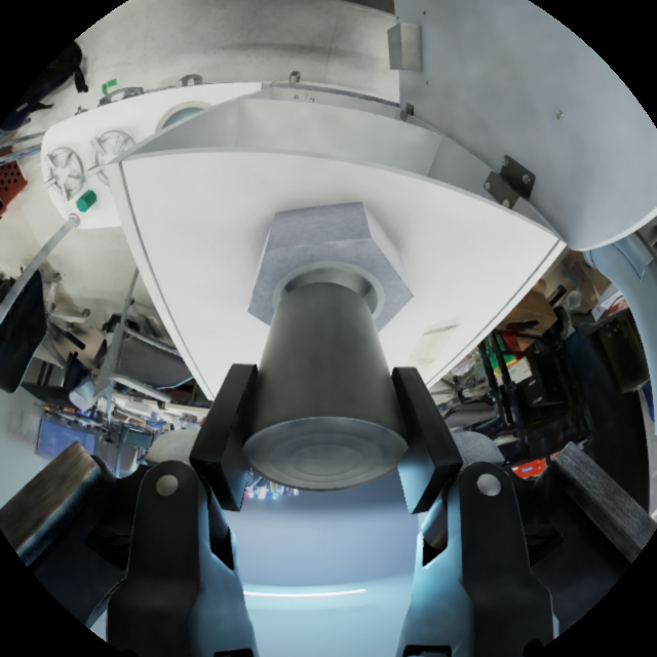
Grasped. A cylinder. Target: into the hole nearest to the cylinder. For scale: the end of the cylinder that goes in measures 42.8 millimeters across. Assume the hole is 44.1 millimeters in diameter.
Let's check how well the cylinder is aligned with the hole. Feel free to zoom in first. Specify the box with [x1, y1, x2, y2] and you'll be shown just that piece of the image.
[180, 250, 510, 580]
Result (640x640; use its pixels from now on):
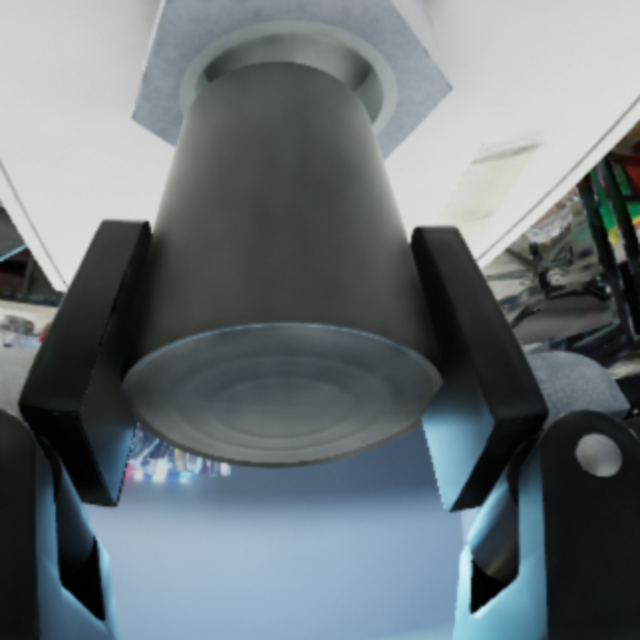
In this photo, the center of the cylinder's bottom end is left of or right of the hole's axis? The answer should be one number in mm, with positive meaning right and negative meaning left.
-2.8
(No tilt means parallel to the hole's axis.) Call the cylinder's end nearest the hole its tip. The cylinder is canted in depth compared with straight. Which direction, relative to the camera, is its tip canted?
Away from the camera
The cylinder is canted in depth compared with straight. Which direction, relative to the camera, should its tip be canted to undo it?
Toward the camera
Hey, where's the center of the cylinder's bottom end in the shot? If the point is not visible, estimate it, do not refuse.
(276, 147)
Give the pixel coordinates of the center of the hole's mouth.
(288, 105)
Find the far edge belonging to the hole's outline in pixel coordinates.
(288, 159)
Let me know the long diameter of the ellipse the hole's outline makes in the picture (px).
190 px
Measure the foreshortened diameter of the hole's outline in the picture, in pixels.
126 px
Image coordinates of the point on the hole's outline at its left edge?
(193, 107)
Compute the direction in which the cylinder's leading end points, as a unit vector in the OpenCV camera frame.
[-0.03, -0.58, 0.81]
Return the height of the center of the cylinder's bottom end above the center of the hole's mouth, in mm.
11.3 mm
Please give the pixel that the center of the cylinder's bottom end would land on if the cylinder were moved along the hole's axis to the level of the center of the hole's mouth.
(276, 107)
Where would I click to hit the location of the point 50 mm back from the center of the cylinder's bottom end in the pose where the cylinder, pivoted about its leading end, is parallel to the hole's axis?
(279, 379)
